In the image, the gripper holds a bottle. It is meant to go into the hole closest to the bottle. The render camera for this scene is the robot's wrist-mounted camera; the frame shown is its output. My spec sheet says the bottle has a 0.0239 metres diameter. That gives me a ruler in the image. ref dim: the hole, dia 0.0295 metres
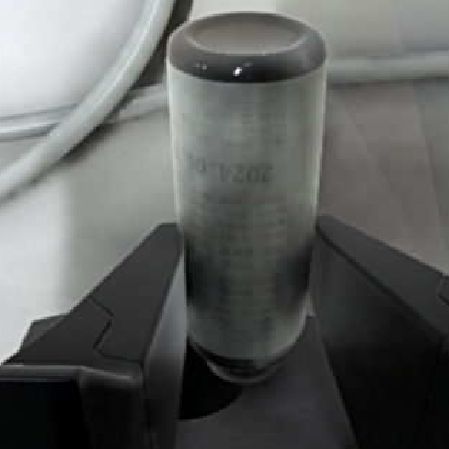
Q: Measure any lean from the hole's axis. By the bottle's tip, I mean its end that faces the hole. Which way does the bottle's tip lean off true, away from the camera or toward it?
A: Away

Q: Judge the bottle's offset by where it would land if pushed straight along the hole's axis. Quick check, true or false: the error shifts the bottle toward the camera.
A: False

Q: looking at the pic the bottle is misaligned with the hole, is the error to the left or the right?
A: to the right

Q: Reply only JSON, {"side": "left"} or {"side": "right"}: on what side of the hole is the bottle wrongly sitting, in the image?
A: {"side": "right"}
